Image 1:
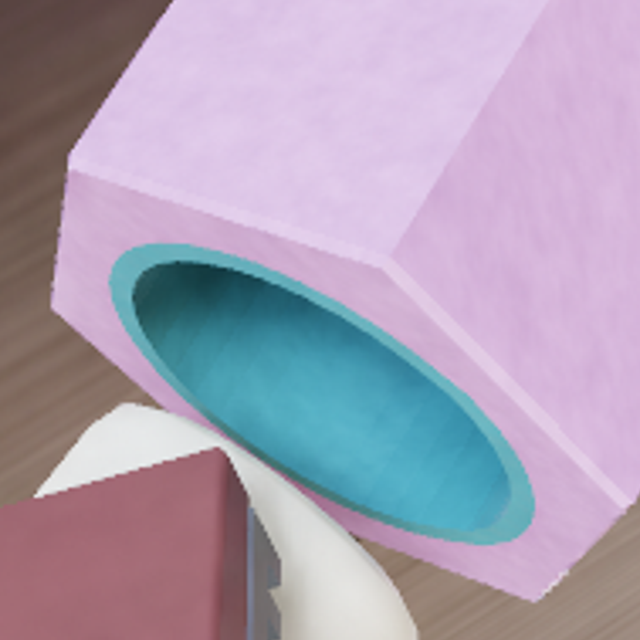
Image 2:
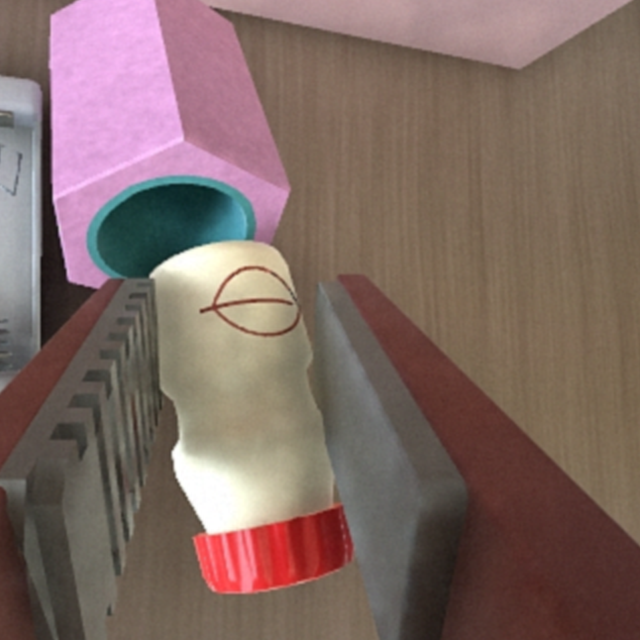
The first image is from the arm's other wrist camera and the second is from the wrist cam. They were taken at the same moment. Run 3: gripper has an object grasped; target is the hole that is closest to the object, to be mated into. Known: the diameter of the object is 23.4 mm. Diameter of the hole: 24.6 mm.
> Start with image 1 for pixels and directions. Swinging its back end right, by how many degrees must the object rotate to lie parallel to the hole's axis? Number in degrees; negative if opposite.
6
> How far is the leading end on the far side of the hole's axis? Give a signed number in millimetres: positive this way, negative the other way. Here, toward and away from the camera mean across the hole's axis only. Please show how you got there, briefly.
Image 1: leading end at [277, 514], hole at [320, 402]
Image 2: leading end at [213, 270], hole at [173, 239]
Let g be the gap along the axis, d the offset away from image 1's camera, and s the offset to the right in image 1
s ≈ 1.3 mm
In image 1 it looks 6.8 mm out along the axis: 0.93 g + 0.36 d = 6.8
In image 2 it looks 5.5 mm across the axis (right is positive): 0.74 d + 0.67 s = 5.5
Solving: g = 4.9 mm, d = 6.3 mm
Final answer: 6.3
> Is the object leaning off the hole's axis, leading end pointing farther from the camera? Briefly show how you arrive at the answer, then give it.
If it were straight, the object would be seen about 72° from end-on
It's seen about 79° from end-on
Its back end leans 79 - 72 = 7° farther from the camera, so its leading end points closer to the camera
Final answer: no
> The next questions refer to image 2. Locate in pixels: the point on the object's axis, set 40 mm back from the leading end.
[273, 536]
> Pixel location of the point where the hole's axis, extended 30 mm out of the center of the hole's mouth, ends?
[204, 418]
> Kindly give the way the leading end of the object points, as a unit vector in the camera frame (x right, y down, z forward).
[-0.20, -0.91, 0.36]
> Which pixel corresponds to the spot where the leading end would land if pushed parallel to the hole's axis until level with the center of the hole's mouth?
[208, 246]
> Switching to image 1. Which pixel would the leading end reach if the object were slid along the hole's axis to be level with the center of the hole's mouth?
[318, 447]
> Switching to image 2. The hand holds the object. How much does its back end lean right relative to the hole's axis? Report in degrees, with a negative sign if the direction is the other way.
1
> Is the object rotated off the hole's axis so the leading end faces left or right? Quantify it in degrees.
left, 1°
